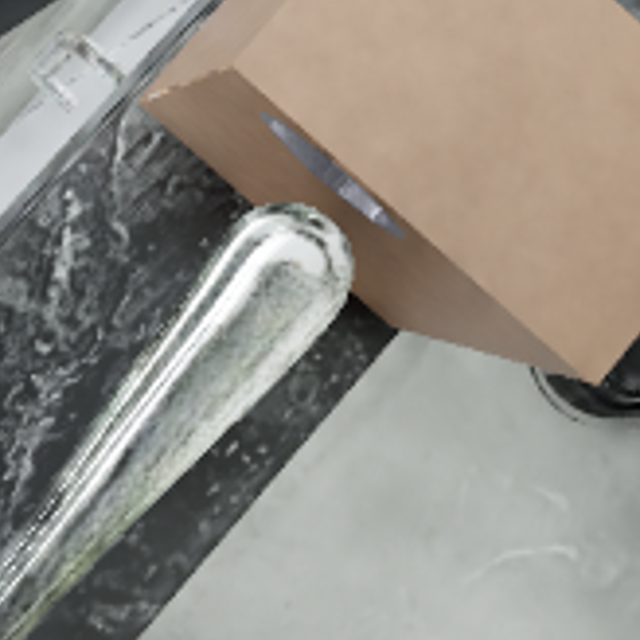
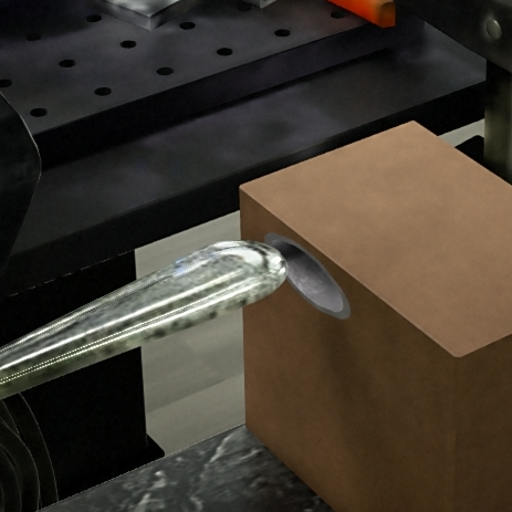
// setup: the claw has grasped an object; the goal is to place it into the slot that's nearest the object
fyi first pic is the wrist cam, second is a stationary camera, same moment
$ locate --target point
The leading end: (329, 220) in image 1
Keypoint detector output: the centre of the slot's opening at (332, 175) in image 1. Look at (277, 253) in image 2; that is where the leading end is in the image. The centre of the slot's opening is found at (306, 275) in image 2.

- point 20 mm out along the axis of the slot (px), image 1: (257, 263)
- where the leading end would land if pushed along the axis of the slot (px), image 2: (309, 241)
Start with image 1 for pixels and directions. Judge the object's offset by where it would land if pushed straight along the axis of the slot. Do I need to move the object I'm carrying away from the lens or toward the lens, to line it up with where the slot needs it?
I need to move it away from the lens.
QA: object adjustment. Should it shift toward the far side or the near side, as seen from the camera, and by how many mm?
Far side, 9.1 mm
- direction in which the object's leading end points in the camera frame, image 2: [0.82, -0.34, 0.47]
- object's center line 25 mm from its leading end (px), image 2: (180, 295)
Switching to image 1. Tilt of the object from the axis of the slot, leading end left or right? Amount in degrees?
0°
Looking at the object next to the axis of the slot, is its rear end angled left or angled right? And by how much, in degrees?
0°
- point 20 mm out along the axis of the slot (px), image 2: (231, 305)
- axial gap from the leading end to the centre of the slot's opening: 8.6 mm
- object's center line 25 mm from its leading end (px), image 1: (229, 337)
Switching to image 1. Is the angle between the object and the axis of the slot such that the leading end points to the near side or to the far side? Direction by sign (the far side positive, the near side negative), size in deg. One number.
-1
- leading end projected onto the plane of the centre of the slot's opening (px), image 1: (363, 180)
